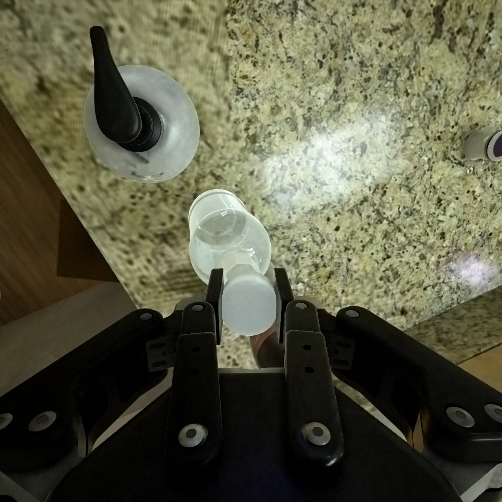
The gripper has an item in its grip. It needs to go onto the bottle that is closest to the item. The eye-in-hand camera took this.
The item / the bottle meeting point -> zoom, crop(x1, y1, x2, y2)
crop(180, 230, 300, 350)
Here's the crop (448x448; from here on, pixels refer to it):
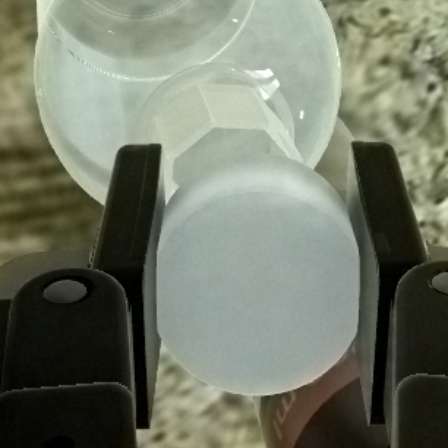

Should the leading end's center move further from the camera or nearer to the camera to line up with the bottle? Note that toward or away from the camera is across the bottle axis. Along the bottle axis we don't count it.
Nearer

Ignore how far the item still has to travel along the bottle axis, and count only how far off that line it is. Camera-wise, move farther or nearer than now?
Nearer

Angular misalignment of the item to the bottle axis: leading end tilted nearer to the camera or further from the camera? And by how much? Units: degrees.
Further, 13°

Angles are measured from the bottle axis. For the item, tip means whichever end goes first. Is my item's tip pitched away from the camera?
Yes.

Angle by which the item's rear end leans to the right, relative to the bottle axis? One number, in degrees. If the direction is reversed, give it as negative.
-6

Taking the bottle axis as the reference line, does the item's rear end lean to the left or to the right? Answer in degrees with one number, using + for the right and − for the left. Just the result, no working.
-6
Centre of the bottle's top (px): (232, 185)
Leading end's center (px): (255, 249)
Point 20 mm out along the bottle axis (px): (256, 246)
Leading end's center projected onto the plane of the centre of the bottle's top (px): (235, 198)
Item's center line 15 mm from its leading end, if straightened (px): (277, 304)
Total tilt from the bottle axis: 14°
